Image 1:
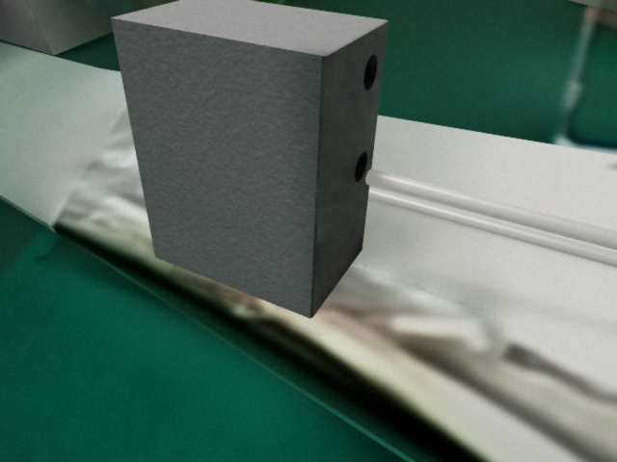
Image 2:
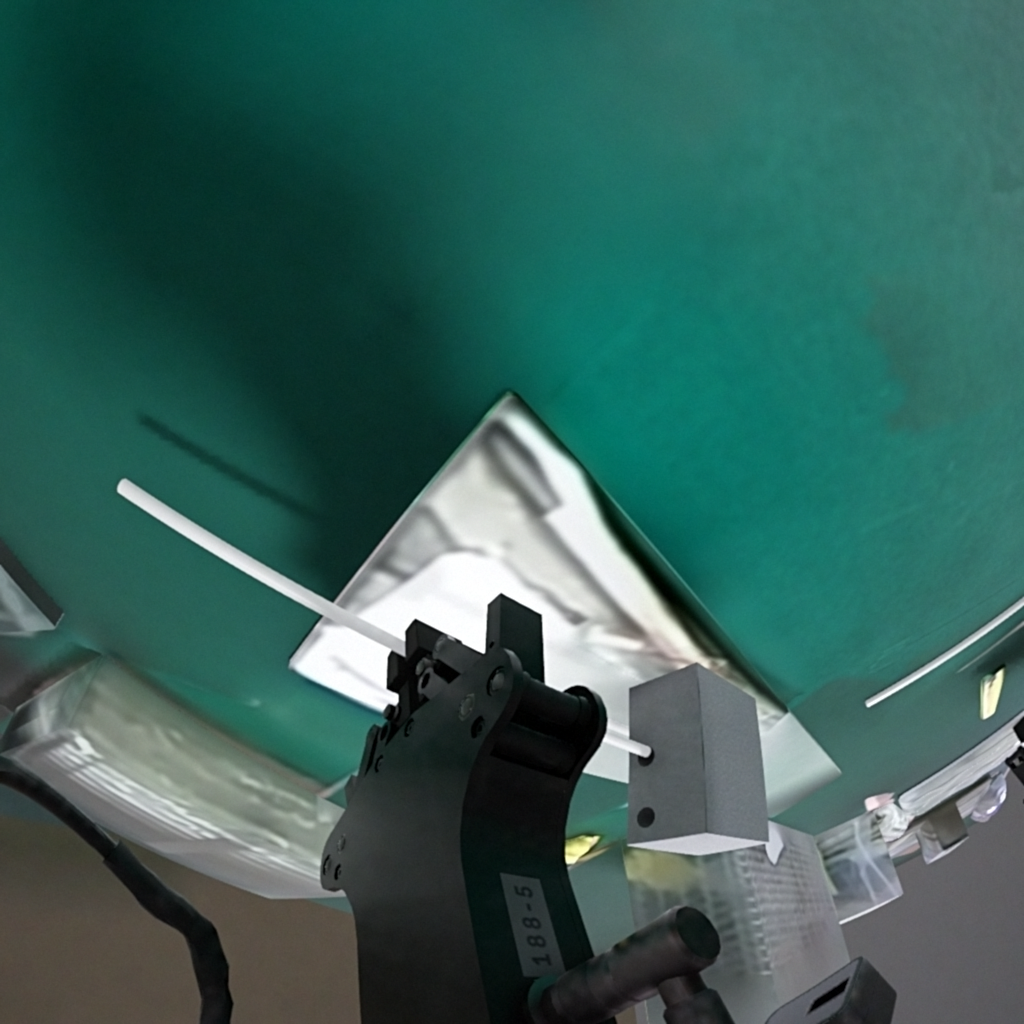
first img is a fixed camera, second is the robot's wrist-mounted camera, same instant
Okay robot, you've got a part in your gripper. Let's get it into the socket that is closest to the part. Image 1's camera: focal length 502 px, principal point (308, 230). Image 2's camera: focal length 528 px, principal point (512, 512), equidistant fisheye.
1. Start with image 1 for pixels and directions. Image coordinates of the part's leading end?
(367, 176)
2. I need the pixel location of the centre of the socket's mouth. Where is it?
(361, 166)
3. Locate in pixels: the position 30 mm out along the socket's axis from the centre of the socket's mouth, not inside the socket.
(464, 193)
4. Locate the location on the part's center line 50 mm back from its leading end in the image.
(552, 224)
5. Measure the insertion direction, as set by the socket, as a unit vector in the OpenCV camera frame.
[-0.89, -0.29, 0.36]
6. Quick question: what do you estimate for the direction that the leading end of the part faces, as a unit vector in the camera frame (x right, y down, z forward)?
[-0.92, -0.28, 0.28]
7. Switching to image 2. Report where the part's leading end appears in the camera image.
(647, 752)
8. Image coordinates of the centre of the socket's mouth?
(646, 756)
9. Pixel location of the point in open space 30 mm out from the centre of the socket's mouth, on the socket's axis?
(601, 739)
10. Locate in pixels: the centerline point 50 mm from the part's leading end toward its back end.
(559, 717)
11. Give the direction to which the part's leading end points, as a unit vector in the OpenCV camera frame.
[0.79, 0.50, 0.35]
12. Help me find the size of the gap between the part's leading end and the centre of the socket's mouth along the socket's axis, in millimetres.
3.2 mm
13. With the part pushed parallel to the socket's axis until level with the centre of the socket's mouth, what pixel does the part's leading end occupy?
(651, 753)
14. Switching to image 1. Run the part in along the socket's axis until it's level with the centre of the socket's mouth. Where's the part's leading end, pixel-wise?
(356, 173)
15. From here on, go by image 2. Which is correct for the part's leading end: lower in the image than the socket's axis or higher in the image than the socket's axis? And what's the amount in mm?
higher, 2.1 mm
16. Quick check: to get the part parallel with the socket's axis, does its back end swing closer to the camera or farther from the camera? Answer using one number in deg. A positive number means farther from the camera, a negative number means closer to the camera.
-5
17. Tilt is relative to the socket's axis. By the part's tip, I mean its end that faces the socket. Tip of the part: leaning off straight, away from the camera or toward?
Toward
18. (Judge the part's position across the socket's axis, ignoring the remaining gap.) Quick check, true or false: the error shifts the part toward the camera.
True
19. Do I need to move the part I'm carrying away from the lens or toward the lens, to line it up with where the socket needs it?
I need to move it away from the lens.
